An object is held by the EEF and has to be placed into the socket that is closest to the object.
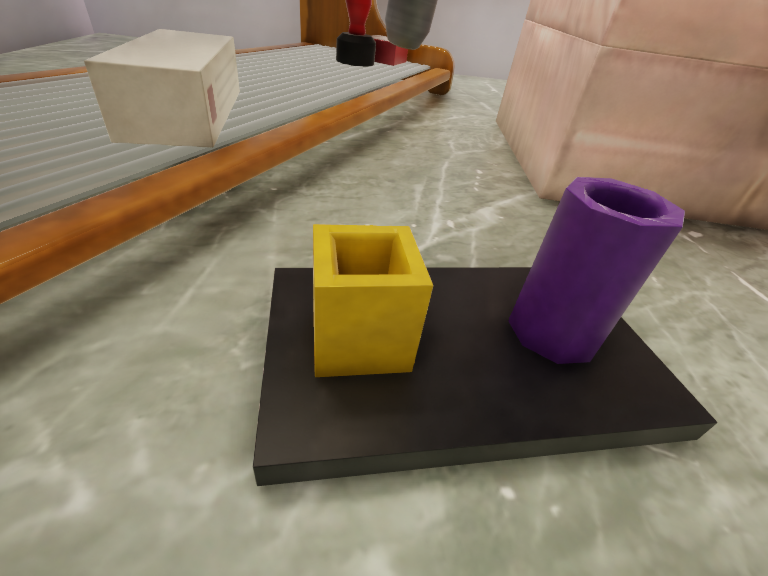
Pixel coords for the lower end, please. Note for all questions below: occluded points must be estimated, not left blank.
x=402, y=44

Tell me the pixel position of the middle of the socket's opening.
x=368, y=251

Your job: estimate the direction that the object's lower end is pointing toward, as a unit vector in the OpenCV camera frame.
[-0.22, 0.69, 0.69]

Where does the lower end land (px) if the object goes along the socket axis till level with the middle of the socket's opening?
x=378, y=245

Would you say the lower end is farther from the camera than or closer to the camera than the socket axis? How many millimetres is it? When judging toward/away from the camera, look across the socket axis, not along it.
3.3 mm farther

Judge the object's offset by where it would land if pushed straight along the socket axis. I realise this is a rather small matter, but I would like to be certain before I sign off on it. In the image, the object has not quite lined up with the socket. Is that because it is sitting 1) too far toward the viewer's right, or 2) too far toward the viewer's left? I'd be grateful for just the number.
1

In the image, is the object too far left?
No

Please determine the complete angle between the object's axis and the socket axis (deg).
9
